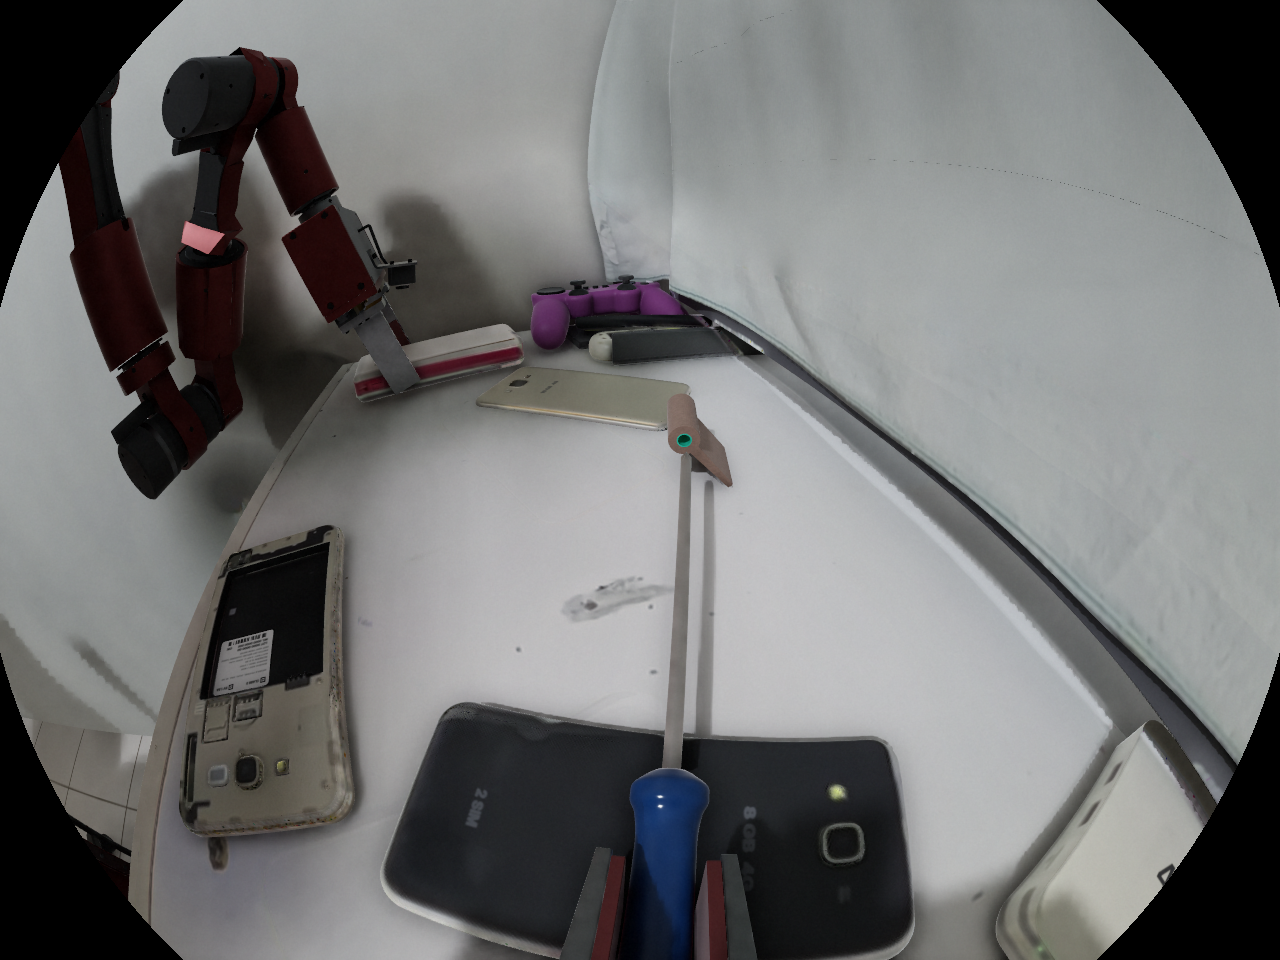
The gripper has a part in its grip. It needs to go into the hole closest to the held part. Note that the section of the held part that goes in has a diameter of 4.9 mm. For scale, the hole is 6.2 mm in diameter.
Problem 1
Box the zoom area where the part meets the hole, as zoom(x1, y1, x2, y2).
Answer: zoom(630, 410, 730, 510)
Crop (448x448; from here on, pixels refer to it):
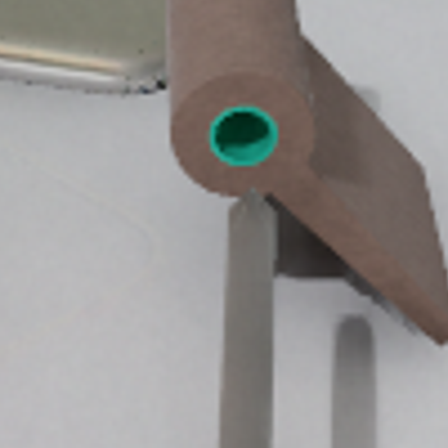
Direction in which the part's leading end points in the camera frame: [0.09, -0.61, 0.78]
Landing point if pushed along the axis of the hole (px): (246, 130)
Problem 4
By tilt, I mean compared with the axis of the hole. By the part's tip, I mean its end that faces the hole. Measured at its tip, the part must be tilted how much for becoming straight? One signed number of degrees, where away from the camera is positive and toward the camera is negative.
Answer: +3°
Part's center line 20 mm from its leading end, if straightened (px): (262, 297)
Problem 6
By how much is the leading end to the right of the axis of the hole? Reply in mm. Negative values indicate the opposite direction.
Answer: 0.4
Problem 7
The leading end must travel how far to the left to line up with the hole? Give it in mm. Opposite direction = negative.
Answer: 0.4
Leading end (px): (252, 189)
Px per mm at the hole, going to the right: 9.2
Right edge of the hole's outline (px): (272, 133)
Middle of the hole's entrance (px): (243, 136)
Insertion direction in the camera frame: [0.04, -0.57, 0.82]
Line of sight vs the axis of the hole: 30°
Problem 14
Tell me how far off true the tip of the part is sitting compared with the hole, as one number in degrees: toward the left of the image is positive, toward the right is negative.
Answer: -4°
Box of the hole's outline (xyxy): [215, 111, 271, 161]
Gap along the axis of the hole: 12.3 mm
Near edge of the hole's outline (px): (240, 111)
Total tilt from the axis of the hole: 5°
